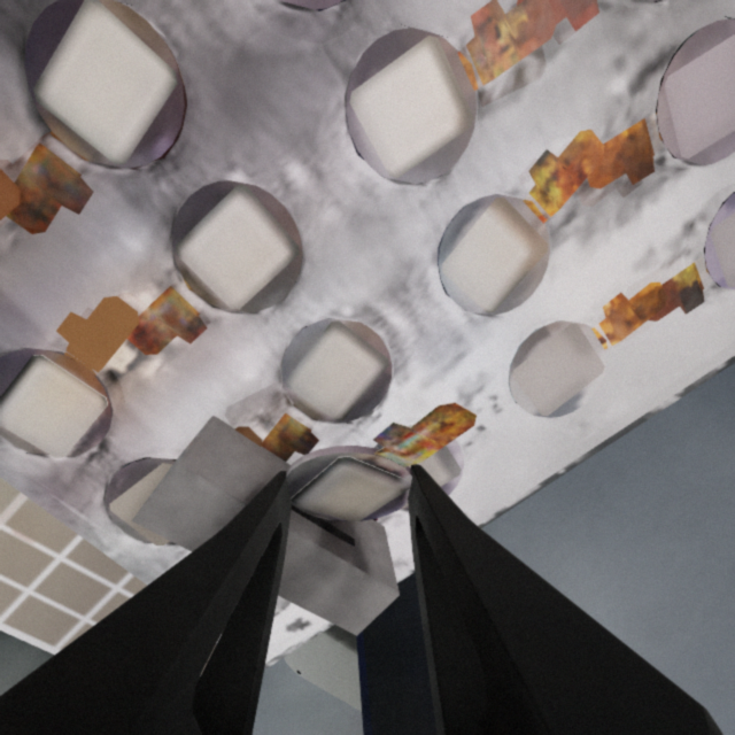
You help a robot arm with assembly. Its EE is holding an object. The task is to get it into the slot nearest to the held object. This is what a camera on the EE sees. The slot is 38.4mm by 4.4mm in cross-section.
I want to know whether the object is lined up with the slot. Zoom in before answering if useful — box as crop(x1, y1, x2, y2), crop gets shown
crop(190, 290, 470, 570)
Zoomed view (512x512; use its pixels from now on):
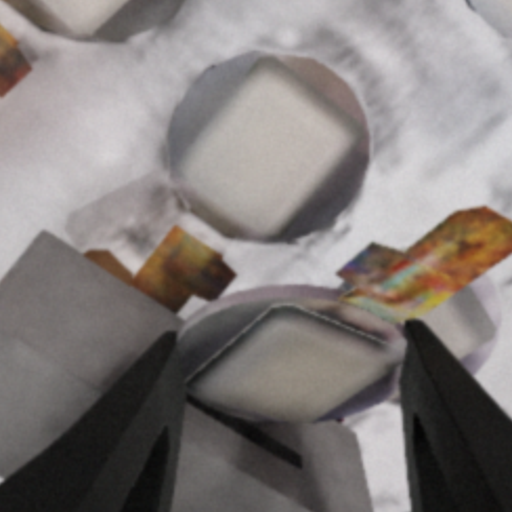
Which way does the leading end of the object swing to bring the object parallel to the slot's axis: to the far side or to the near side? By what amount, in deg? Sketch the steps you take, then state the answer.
If it were straight, the object would be seen about 59° from end-on
It's seen about 36° from end-on
Its tail end leans 59 - 36 = 23° to the near side, so its leading end points to the far side
Final answer: near side, 23°
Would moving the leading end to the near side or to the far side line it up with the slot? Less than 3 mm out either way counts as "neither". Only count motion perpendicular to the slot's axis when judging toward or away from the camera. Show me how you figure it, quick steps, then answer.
Leading end at (233, 409), slot at (226, 418)
Gap along the axis ≈ 2.2 mm
Pushed straight in, it lands at (226, 417)
Its miss has a component of 0.0 px to the far side
Scale that way ≈ 2.95 px/mm
Offset = 0.0 / 2.95 = 0.0 mm
Final answer: neither
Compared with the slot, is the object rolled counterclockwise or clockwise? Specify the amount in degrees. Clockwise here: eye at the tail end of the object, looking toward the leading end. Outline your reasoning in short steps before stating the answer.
Across its leading end, its midline runs from (199, 399) to (265, 419)
Matched to the slot, that would run from (200, 393) to (264, 426)
So it's rolled about 11° counterclockwise
Final answer: counterclockwise, 11°
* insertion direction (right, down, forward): [-0.66, 0.74, 0.15]
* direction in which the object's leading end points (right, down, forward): [-0.58, 0.60, 0.55]
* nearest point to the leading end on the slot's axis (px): (233, 410)
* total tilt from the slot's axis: 25°
